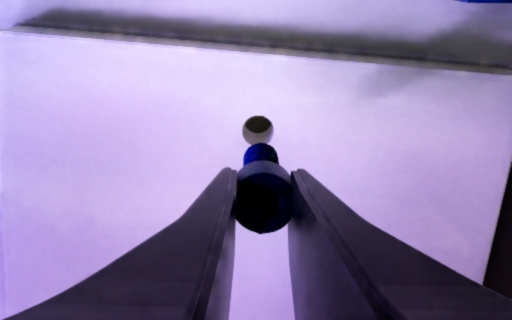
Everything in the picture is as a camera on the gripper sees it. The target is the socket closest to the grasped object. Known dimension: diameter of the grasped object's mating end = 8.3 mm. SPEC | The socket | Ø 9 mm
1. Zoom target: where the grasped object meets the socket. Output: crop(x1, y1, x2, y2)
crop(180, 80, 330, 230)
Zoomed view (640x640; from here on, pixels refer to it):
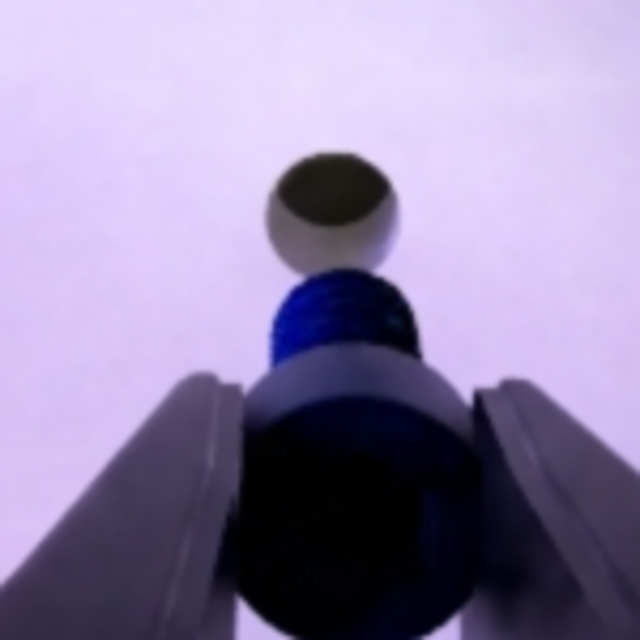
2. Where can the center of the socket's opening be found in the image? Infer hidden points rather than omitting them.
(334, 217)
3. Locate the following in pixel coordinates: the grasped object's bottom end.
(344, 335)
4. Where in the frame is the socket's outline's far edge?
(338, 282)
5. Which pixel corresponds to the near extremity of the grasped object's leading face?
(340, 263)
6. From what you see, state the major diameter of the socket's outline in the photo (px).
134
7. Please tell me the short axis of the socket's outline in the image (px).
127
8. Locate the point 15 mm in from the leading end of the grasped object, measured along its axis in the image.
(347, 429)
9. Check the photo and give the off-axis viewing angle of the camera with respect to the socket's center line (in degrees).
15
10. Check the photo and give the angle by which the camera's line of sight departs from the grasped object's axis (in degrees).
18
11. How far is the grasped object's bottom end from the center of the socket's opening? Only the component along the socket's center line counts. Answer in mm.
30.5 mm
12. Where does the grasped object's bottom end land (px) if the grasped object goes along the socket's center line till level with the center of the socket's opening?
(336, 194)
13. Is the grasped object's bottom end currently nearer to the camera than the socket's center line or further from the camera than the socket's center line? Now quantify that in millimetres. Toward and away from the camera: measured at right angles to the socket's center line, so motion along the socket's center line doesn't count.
1.6 mm nearer
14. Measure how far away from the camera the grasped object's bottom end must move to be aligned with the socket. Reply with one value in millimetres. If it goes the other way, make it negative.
1.6
